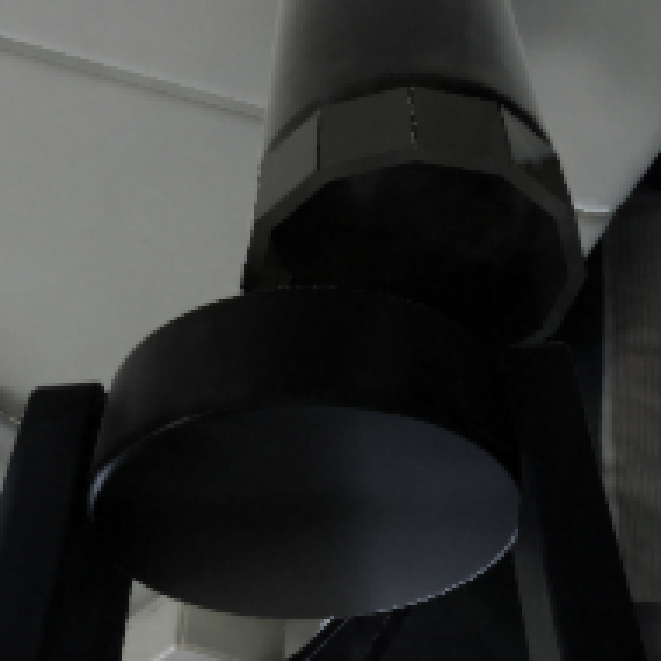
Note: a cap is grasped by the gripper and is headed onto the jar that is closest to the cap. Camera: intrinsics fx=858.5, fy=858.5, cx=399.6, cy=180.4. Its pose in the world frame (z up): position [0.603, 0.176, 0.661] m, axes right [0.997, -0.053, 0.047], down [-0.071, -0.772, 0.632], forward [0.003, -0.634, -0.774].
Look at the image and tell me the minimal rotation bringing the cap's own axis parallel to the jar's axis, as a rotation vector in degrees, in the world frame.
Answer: [-1, -1, 0]
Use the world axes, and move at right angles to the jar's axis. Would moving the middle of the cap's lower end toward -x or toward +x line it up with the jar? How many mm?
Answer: +x, 12.6 mm
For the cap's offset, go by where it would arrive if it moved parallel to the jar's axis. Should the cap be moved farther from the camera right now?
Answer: No
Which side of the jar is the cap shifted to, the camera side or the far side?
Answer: The far side, 11.6 mm.
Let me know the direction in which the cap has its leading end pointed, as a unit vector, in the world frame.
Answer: [-0.01, 0.03, -1.00]
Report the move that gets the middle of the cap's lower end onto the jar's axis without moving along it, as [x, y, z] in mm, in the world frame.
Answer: [12.6, 10.8, 0.0]
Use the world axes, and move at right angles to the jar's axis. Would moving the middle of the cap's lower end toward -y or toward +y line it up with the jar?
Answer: +y
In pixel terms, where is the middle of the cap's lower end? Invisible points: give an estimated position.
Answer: [314, 419]
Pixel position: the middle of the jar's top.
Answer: [414, 284]
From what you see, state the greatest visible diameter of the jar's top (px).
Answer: 344 px
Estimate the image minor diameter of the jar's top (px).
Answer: 243 px
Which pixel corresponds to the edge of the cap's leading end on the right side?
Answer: [512, 411]
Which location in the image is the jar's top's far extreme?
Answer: [411, 391]
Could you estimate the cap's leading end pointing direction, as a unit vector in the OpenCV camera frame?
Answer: [-0.06, -0.65, 0.76]
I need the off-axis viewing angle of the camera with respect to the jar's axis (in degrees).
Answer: 46°
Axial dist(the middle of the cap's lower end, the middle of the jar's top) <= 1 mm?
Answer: No
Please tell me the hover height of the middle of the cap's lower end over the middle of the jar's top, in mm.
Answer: 9.7 mm
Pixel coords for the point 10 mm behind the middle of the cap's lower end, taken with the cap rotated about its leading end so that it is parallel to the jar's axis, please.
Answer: [311, 500]
